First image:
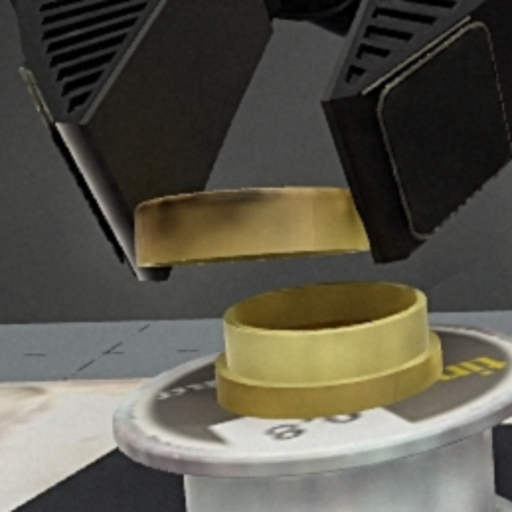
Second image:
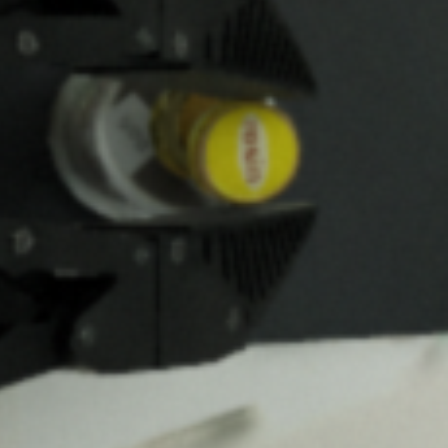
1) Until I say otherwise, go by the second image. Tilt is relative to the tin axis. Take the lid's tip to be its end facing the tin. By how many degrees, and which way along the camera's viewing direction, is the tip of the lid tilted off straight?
13° away from the camera
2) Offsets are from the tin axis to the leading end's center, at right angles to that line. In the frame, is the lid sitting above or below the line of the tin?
Below
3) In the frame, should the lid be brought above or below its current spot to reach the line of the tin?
Above
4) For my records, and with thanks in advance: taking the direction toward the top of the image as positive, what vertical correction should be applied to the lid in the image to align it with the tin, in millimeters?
+8 mm
